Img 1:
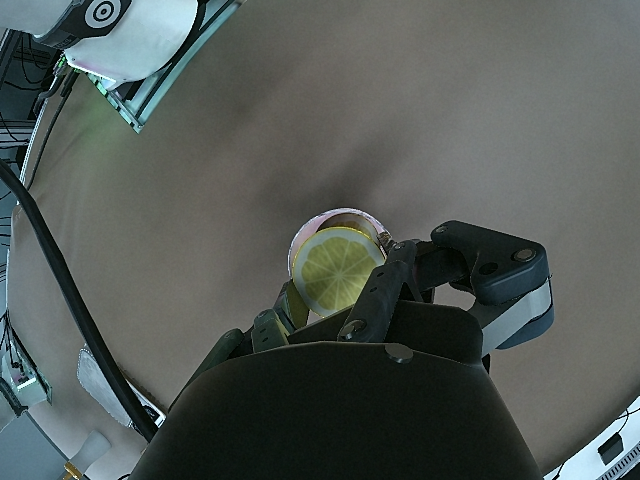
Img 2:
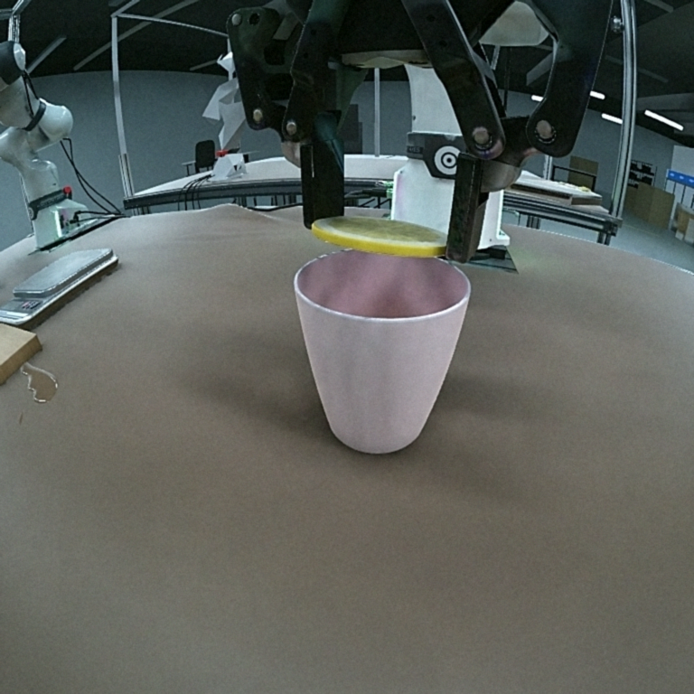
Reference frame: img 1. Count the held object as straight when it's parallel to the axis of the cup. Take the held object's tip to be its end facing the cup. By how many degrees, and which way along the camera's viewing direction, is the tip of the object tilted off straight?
7° away from the camera
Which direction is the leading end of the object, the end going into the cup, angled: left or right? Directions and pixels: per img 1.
right
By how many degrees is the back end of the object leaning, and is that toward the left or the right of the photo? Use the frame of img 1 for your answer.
3°, toward the left.
